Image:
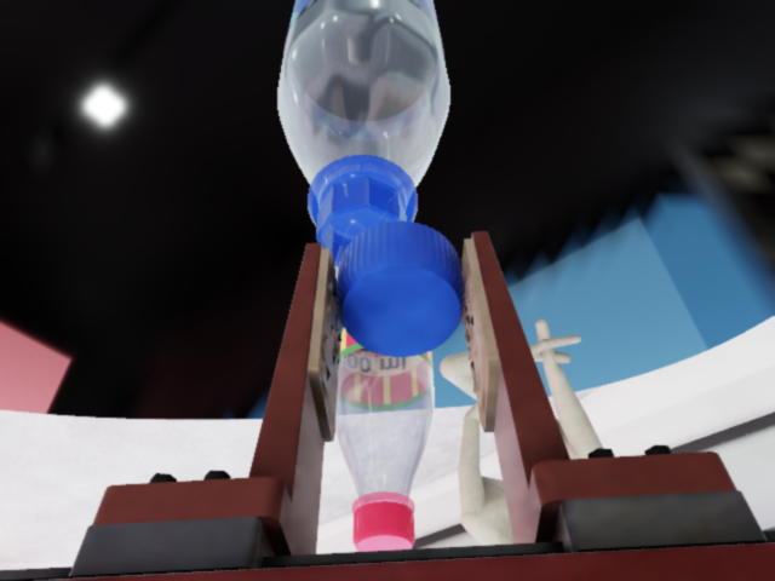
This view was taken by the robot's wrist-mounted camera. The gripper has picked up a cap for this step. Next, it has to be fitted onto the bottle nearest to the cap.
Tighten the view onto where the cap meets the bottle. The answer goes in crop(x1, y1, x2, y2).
crop(220, 140, 510, 430)
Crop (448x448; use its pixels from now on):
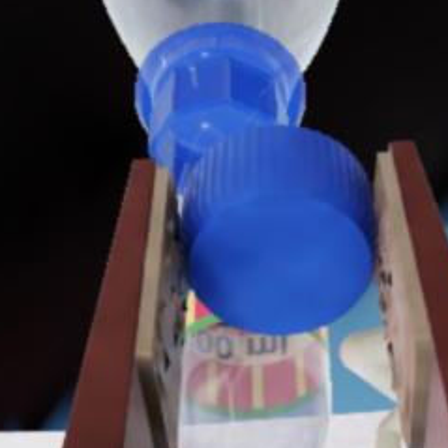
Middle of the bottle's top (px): (219, 155)
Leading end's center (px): (277, 205)
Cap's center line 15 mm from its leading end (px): (279, 265)
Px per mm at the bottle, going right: 5.7
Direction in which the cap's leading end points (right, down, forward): [-0.01, -0.61, 0.79]
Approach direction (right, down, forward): [-0.02, -0.70, 0.71]
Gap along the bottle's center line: 15.5 mm
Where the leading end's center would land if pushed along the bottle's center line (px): (274, 144)
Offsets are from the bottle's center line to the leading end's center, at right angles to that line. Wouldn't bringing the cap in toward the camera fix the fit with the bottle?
No
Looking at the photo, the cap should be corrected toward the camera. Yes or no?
No
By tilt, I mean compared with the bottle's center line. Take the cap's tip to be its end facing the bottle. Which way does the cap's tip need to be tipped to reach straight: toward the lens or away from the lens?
Toward the lens, by 6.7°.
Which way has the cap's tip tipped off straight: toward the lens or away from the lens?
Away from the lens, by 6.7°.
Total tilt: 6.7°
